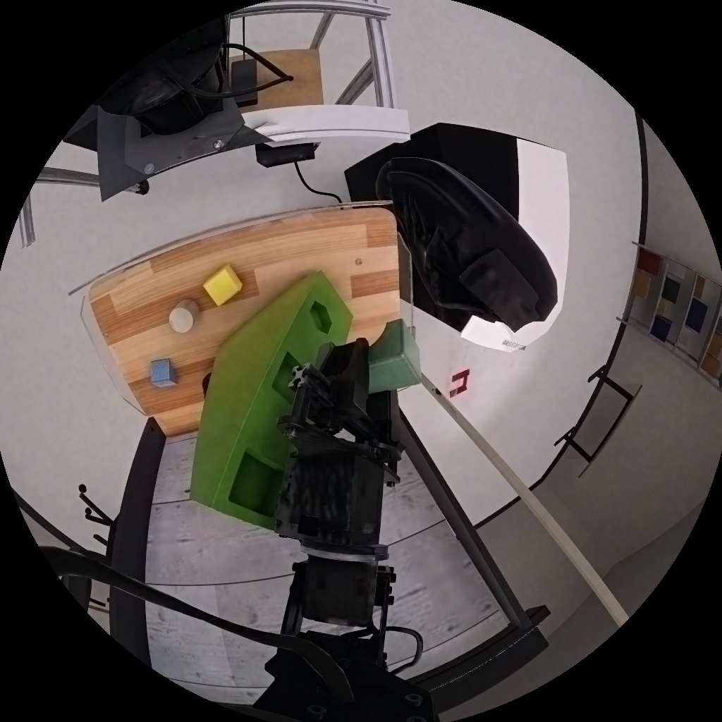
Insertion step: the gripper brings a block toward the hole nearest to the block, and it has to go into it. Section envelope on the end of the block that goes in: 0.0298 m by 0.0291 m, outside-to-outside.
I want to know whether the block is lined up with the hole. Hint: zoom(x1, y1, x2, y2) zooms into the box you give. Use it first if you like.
zoom(270, 240, 500, 470)
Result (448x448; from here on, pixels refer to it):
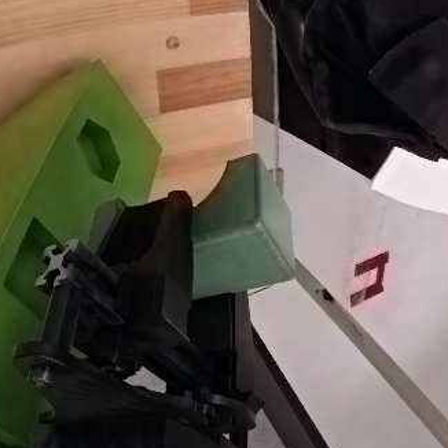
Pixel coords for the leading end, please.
(111, 260)
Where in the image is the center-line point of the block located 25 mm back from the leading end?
(172, 243)
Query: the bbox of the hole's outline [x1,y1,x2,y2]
[1, 215, 86, 340]
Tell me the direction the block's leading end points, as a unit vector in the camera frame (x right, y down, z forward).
[-0.87, 0.25, 0.43]
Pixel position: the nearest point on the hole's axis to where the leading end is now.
(103, 262)
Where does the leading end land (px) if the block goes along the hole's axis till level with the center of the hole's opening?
(56, 275)
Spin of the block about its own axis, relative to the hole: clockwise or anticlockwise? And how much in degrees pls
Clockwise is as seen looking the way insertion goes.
5° anticlockwise
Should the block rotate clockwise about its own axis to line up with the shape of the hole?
Yes
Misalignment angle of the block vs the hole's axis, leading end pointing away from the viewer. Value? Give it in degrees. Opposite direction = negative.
-1
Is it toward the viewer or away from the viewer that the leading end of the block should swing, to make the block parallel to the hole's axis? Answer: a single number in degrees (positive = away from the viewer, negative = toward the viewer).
+1
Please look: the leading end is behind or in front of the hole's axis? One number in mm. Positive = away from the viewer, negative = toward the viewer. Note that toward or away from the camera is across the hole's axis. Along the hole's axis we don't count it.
+4.9
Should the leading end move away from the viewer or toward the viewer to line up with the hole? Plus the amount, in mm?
4.9 mm toward
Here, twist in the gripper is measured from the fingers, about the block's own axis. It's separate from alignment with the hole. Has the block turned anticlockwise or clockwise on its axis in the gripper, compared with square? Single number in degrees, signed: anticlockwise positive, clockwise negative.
0
